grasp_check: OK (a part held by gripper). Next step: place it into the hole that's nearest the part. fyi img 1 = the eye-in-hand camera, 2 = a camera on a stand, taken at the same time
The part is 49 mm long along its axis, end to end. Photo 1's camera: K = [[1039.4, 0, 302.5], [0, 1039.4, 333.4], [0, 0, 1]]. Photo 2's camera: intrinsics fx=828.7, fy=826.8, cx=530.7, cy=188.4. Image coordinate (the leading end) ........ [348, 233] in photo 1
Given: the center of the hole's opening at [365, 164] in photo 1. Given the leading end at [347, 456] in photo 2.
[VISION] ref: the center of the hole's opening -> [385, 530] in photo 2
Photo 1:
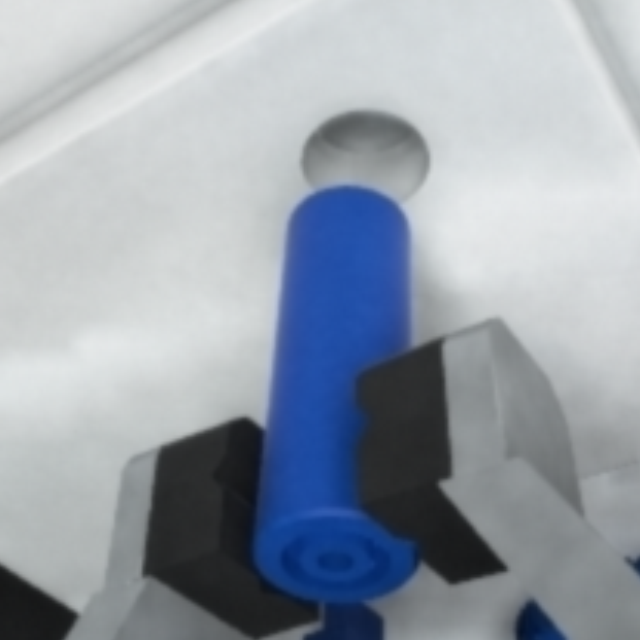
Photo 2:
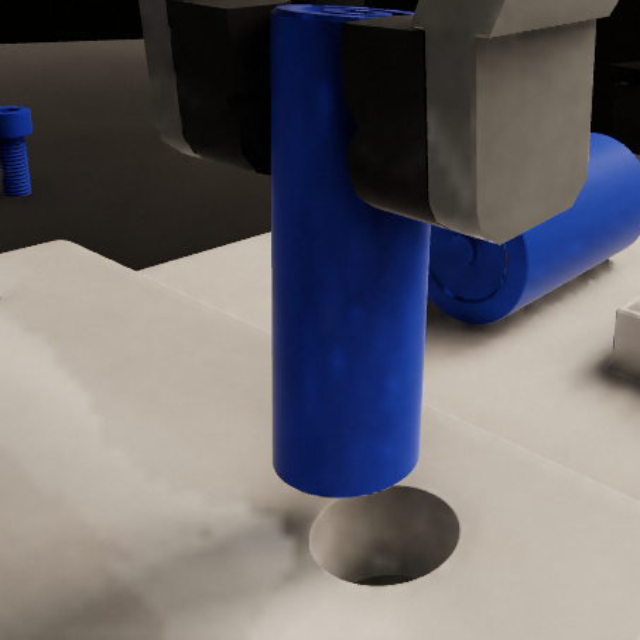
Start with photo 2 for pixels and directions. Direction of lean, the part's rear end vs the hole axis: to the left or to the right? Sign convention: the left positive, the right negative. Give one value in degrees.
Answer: -1
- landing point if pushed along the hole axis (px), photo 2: [347, 526]
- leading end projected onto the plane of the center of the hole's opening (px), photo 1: [349, 188]
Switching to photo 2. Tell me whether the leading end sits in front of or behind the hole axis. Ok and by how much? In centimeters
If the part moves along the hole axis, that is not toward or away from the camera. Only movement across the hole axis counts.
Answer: 0.1 cm behind
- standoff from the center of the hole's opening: 0.9 cm
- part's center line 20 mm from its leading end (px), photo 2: [350, 291]
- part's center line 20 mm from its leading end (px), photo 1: [344, 344]
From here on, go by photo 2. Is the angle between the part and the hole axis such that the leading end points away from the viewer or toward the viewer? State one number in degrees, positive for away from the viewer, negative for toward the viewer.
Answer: -1
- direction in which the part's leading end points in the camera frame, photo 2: [-0.08, 0.96, 0.26]
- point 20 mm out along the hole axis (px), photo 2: [387, 375]
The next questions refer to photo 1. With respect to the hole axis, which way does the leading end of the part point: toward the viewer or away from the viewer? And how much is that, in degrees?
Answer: 2 degrees away
